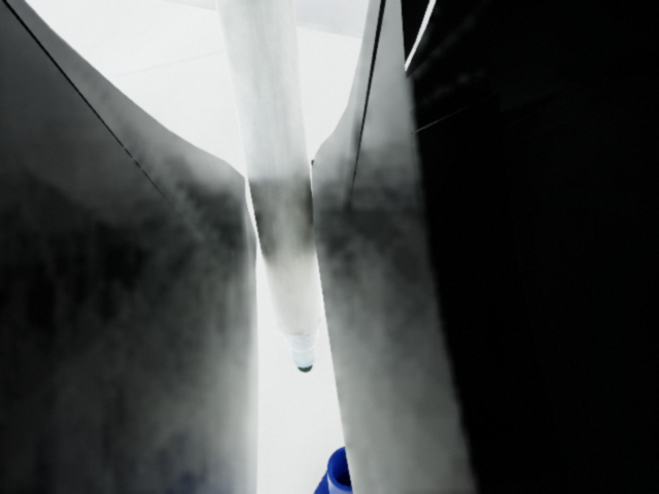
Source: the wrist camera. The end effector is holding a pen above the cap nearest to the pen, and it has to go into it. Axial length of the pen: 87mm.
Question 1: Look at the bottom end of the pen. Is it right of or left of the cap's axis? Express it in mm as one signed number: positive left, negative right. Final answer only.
+7
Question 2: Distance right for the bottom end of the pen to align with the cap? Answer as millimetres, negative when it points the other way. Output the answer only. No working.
+7
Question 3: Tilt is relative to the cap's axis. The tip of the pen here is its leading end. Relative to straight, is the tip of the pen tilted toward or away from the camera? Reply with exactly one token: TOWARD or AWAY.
TOWARD
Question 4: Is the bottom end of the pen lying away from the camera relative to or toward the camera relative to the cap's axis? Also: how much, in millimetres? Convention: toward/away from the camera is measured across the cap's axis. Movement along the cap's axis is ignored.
18 mm away
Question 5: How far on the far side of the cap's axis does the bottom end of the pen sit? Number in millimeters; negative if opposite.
+18
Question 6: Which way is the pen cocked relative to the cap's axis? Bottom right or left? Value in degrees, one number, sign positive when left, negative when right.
-1
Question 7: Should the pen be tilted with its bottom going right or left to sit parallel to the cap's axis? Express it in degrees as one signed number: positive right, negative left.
-1
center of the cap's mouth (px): [350, 467]
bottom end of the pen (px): [305, 369]
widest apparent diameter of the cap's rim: 39 px
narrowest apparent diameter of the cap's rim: 37 px
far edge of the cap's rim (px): [348, 448]
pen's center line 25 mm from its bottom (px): [293, 281]
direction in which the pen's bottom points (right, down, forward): [0.06, 0.75, 0.66]
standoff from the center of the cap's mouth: 8 mm
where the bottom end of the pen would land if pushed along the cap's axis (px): [308, 388]
